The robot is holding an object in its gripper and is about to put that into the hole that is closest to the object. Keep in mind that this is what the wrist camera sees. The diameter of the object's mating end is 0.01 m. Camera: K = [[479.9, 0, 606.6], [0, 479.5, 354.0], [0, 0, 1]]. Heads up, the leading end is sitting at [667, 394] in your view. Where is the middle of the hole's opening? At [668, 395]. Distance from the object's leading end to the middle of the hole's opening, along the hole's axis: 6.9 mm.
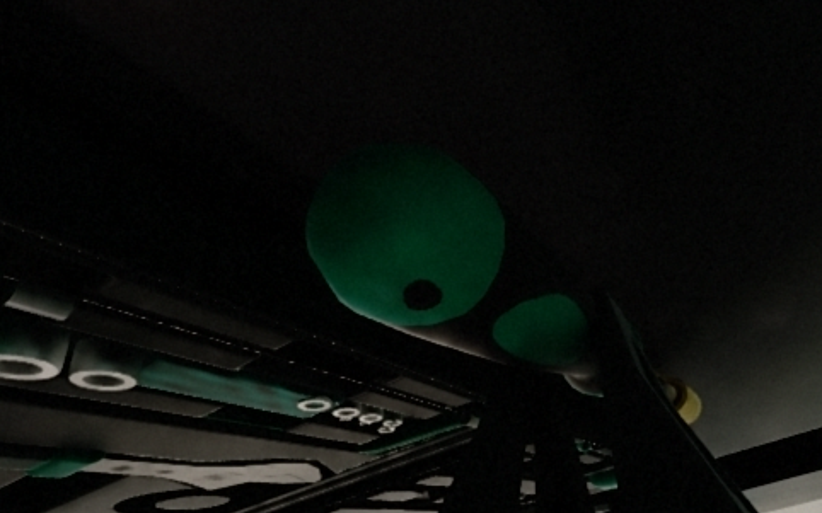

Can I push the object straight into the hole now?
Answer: Not yet. Swing the object's tail end 5° left and 7° up in the image, pivoting on its leading end. Shift the object 1 mm left and 1 mm up in the image. Then push it straight in.
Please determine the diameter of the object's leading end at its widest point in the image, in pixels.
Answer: 19 px
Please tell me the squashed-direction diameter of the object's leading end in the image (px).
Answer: 18 px
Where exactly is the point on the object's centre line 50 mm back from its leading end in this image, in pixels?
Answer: [643, 380]
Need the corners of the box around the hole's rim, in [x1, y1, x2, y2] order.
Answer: [657, 384, 679, 406]
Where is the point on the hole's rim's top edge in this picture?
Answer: [668, 383]
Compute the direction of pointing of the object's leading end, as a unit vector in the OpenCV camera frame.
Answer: [0.32, 0.20, 0.93]
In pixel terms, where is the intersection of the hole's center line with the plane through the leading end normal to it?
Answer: [664, 392]
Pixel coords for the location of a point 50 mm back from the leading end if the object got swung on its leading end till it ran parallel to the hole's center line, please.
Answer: [633, 368]
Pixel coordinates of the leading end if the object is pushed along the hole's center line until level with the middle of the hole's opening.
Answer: [670, 397]
